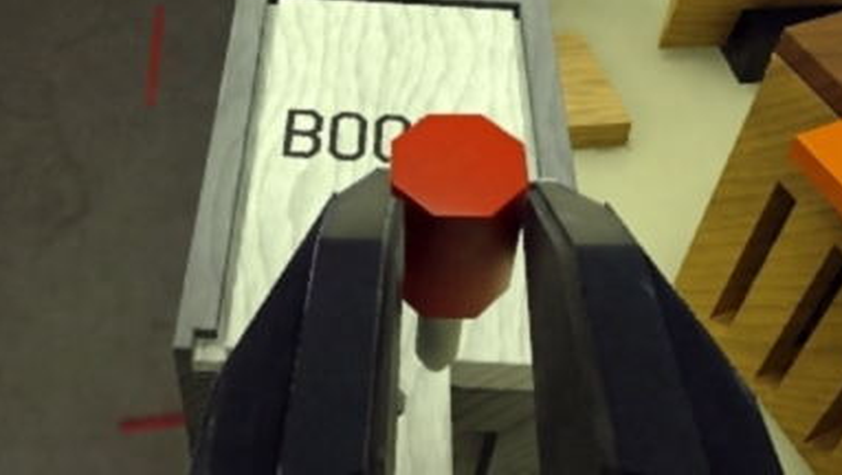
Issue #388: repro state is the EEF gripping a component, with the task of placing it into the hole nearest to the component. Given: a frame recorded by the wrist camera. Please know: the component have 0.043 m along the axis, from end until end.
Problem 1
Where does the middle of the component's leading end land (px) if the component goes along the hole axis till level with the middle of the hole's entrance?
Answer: (417, 461)
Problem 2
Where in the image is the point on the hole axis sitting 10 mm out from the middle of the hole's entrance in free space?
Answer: (388, 367)
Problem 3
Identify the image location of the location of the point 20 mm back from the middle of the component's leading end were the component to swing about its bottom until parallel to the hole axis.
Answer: (449, 280)
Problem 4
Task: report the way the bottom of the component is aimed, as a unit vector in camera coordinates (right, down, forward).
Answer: [-0.02, 0.71, 0.70]
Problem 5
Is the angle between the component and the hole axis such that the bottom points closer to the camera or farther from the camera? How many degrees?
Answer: 0.7° farther
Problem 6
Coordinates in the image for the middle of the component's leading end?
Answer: (434, 363)
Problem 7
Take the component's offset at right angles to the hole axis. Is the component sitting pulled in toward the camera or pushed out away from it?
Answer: Pulled in toward the camera, 10 mm.
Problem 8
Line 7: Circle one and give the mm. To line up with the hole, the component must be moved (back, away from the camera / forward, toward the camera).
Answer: Back, away from the camera, 10 mm
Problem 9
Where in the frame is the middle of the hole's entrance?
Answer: (385, 398)
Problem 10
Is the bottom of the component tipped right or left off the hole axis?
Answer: right
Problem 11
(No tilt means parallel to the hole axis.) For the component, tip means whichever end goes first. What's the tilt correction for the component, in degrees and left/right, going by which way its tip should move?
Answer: 1.6° left
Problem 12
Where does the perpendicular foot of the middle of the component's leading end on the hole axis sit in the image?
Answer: (396, 296)
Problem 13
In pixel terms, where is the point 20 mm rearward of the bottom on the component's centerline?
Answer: (444, 281)
